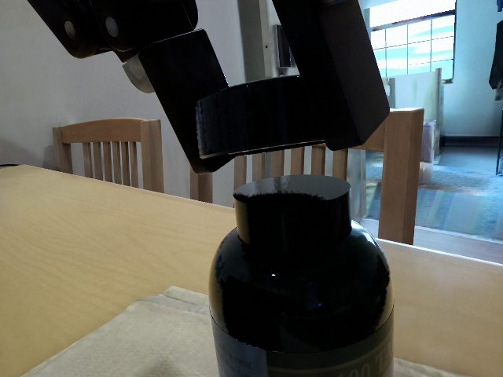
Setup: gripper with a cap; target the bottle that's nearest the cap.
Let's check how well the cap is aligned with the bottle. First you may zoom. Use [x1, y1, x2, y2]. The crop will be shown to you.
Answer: [190, 0, 410, 220]
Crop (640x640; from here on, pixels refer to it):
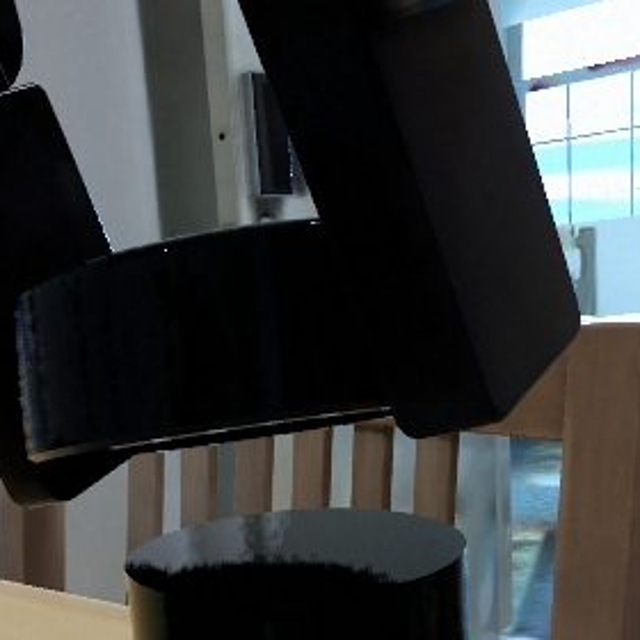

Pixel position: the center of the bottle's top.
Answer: (291, 547)

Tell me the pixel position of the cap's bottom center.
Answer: (250, 434)

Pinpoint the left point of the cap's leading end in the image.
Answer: (34, 465)

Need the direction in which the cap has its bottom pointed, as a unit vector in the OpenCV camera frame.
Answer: [0.14, 0.99, 0.07]

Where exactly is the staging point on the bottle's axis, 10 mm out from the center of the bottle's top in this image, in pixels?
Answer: (283, 437)

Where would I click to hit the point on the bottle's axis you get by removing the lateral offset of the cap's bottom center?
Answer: (282, 434)

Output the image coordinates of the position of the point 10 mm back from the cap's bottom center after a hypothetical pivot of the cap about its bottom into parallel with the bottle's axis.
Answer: (241, 320)

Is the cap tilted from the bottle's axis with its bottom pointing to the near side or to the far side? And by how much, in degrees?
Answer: 10.4 degrees to the near side

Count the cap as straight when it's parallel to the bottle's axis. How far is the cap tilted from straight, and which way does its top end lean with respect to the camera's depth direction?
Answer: 10.4 degrees, top end away from the camera

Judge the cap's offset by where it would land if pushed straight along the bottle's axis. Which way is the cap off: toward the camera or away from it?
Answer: Away from the camera, 2 mm.

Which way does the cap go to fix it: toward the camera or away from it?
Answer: Toward the camera, 2 mm.

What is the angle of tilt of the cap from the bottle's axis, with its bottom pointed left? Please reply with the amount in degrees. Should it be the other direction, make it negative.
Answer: -3.2

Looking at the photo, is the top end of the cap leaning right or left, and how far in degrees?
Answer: Left, 3.2°
